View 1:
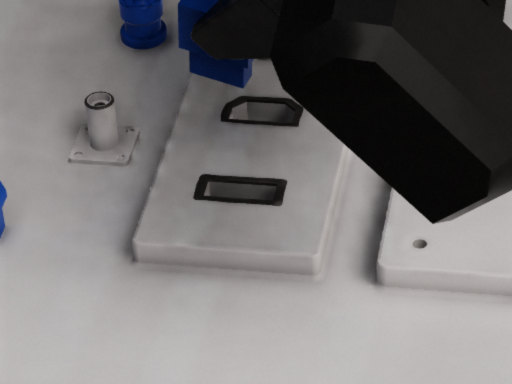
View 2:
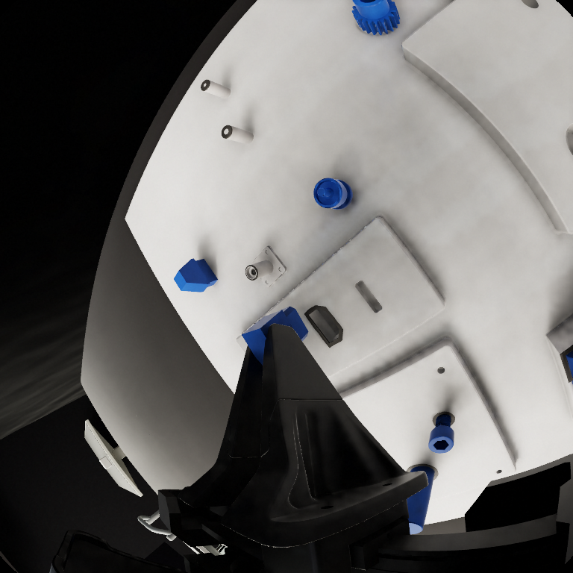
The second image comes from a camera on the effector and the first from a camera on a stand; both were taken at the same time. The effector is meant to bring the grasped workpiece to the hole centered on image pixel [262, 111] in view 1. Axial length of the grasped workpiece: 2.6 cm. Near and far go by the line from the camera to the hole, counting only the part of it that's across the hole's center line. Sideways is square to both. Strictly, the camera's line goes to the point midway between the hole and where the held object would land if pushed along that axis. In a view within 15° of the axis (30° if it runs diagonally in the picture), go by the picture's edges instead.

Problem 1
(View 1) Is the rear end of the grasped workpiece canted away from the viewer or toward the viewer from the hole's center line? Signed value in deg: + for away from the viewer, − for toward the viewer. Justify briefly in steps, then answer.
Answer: If it were straight, the grasped workpiece would be seen about 56° from end-on
It's seen about 47° from end-on
Its rear end leans 56 - 47 = 9° toward the viewer, so its leading end points away from the viewer
Final answer: -9
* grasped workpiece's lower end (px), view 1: (222, 71)
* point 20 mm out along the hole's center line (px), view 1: (258, 53)
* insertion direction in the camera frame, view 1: [0.05, 0.79, 0.61]
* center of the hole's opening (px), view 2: (324, 325)
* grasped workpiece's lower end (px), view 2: (295, 322)
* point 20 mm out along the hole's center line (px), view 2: (308, 341)
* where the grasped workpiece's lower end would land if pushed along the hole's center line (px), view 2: (309, 311)
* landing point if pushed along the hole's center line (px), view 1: (225, 114)
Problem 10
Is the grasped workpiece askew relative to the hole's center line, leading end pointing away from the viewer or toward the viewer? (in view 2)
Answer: toward
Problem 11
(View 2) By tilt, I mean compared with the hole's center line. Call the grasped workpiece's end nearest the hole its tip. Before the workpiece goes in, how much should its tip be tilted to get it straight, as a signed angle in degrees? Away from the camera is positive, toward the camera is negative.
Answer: +8°
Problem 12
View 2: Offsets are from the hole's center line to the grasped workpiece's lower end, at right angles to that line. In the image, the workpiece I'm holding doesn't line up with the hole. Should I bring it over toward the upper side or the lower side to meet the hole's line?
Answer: lower
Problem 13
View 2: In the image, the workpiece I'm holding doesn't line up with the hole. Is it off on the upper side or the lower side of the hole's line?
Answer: upper
